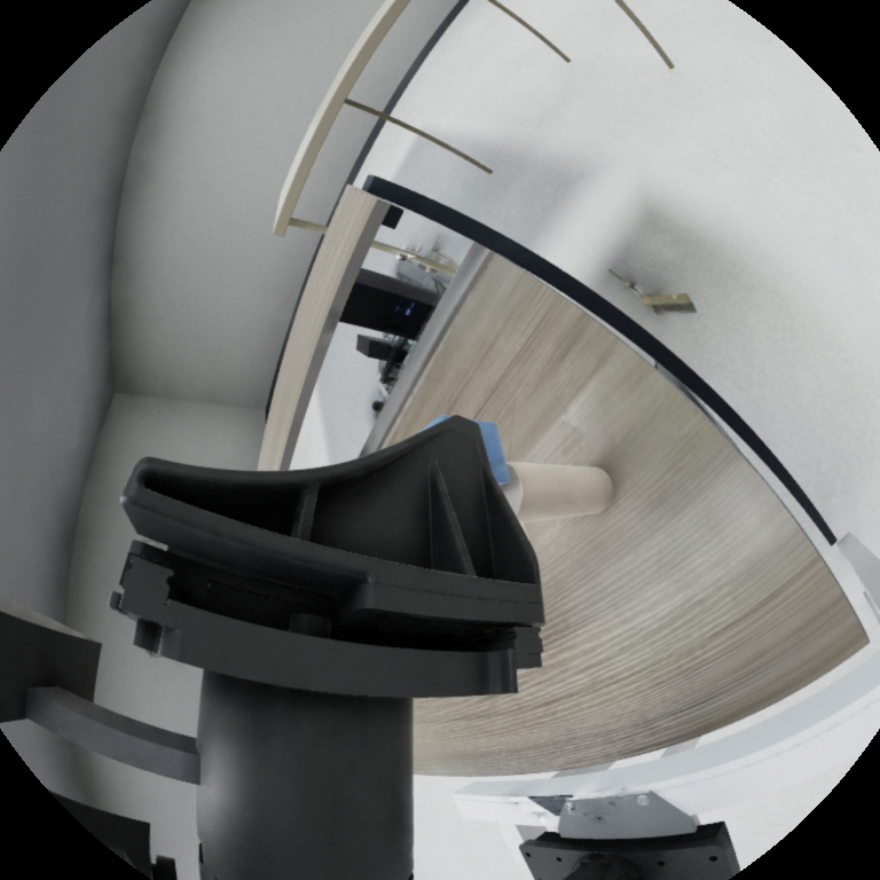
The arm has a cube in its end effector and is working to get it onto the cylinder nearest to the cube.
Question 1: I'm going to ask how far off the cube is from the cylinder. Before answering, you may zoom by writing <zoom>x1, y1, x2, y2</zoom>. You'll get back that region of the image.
<zoom>360, 360, 580, 580</zoom>
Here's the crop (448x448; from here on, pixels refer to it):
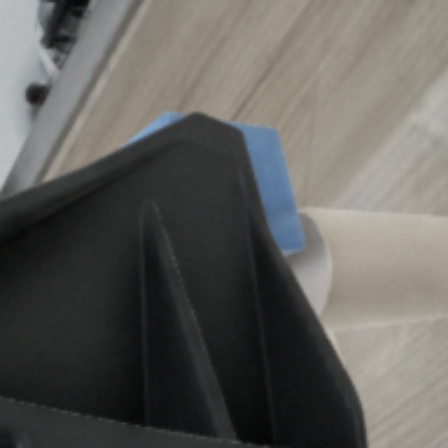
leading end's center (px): (247, 210)
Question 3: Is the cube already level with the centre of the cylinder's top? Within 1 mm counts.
no
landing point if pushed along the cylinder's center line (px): (283, 212)
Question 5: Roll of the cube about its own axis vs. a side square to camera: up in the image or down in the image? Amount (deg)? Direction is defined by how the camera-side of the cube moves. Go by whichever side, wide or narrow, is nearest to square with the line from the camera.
up, 23°
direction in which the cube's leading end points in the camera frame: [0.82, 0.08, 0.57]
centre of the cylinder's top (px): (281, 271)
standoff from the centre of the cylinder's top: 11 mm
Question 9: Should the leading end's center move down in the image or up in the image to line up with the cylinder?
down
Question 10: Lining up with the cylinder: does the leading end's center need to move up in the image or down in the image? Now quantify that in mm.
down, 13 mm
